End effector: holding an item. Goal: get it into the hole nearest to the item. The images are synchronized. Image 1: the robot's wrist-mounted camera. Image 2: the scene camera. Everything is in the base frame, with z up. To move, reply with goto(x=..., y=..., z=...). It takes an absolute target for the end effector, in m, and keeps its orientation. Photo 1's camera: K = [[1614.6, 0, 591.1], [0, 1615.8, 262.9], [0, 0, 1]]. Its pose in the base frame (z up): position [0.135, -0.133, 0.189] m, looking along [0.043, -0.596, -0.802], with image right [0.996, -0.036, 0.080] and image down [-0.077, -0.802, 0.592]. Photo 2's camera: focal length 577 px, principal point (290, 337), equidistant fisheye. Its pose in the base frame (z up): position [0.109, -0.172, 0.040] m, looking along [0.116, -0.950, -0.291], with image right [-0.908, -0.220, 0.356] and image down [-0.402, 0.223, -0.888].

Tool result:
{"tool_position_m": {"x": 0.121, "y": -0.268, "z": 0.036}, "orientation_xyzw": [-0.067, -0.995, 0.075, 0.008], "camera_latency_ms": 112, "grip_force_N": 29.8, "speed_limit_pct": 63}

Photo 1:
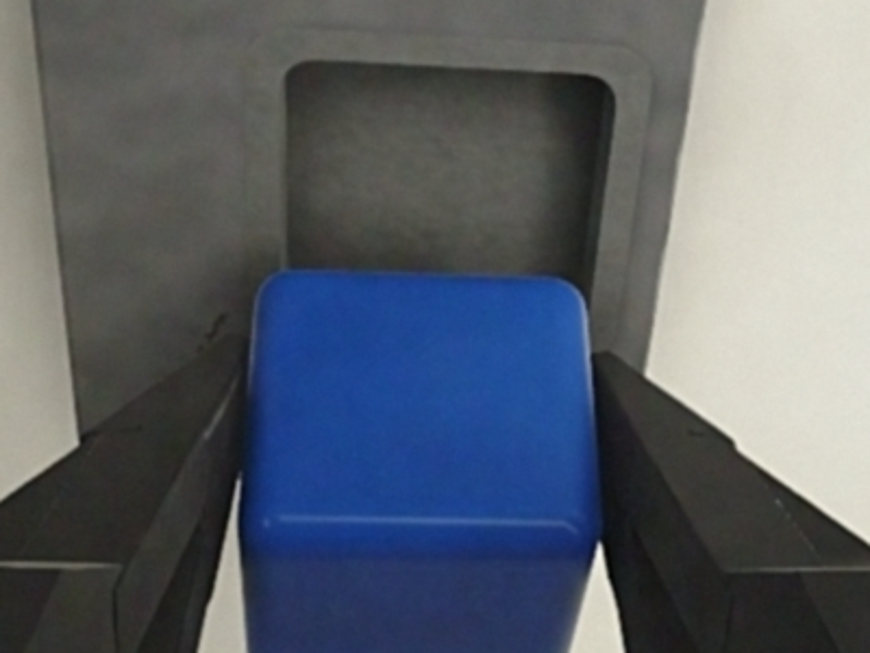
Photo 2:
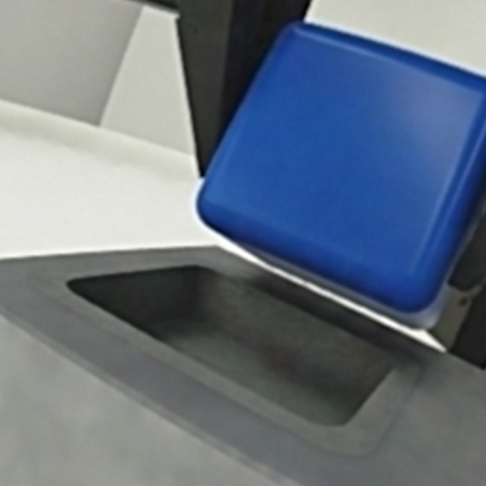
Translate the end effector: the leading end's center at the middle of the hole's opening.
goto(x=0.126, y=-0.248, z=0.030)

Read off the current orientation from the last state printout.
[-0.067, -0.995, 0.075, 0.008]
